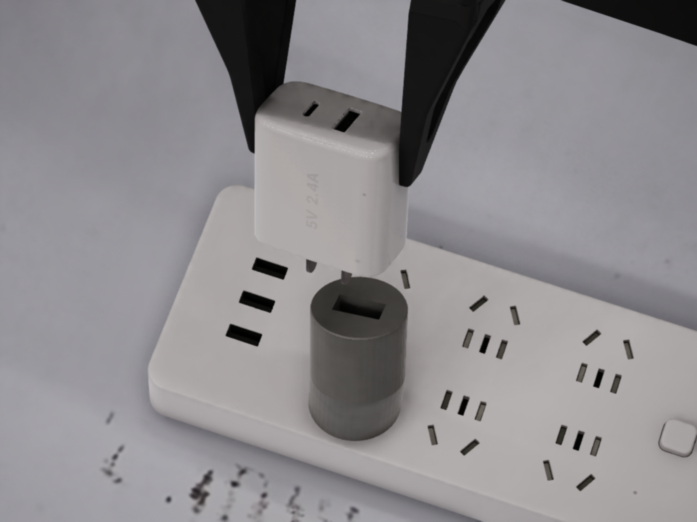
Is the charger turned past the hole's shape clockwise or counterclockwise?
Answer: clockwise
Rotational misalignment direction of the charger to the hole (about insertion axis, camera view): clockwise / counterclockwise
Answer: clockwise
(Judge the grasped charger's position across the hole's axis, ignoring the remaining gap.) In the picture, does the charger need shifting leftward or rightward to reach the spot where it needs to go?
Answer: It needs shifting rightward.
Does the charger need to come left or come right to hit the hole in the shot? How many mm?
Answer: Right, 10.3 mm
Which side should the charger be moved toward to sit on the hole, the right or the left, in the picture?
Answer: right
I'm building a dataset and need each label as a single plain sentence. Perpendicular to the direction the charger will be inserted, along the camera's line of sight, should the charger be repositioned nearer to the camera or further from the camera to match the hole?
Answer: It should be repositioned further from the camera.
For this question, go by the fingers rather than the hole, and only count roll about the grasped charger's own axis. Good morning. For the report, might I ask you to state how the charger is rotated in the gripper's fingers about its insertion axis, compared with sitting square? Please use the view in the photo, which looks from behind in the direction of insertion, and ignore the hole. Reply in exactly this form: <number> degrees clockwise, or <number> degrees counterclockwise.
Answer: 8 degrees clockwise
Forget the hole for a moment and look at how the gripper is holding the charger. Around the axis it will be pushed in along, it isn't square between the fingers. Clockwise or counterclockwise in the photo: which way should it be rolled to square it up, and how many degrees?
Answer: counterclockwise, 8 degrees
